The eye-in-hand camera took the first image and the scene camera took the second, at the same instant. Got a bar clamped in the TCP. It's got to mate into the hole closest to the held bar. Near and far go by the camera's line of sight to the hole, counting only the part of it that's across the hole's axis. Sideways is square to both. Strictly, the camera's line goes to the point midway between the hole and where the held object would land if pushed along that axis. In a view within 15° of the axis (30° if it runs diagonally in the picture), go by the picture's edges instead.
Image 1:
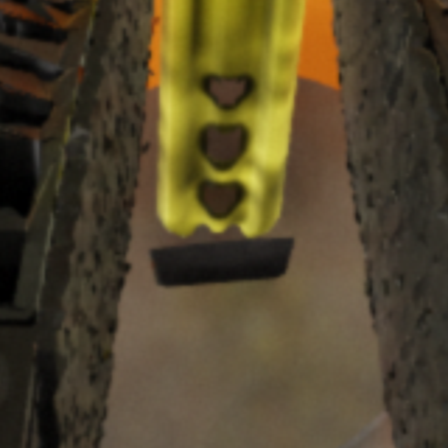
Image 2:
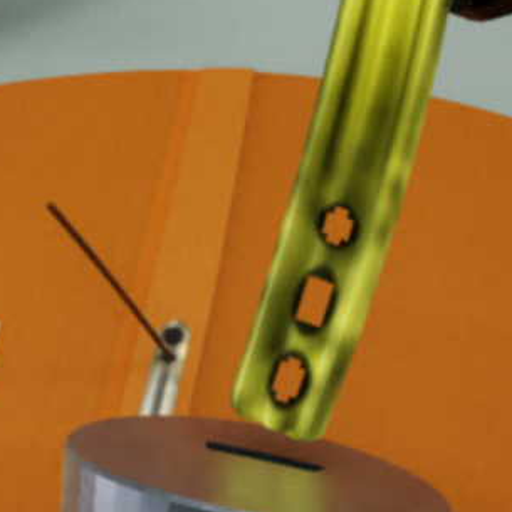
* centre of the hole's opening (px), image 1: (221, 262)
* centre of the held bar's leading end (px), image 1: (218, 229)
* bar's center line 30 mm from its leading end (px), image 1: (228, 82)
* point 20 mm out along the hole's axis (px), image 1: (191, 170)
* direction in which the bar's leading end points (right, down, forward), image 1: [-0.09, 0.67, 0.73]
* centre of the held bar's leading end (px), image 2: (271, 428)
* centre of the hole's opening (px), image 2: (263, 456)
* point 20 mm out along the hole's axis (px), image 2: (283, 304)
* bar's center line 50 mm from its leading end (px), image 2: (376, 81)
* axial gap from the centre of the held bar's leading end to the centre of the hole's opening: 3.5 mm
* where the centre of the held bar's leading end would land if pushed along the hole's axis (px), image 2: (267, 453)
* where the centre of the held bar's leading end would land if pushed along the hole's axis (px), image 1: (222, 244)

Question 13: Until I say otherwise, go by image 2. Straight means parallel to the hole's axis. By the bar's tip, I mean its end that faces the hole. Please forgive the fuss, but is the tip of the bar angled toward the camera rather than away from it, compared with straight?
No

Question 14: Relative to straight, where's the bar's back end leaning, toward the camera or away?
It's leaning toward the camera.

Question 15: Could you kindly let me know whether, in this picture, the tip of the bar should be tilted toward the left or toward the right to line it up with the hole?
The tip should be tilted toward the right.

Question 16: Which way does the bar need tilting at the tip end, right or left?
Right

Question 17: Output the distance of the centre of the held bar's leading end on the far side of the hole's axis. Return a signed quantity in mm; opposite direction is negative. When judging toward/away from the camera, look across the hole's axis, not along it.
2.1

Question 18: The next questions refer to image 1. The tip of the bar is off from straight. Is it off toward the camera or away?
away

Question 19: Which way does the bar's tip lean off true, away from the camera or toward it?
Away
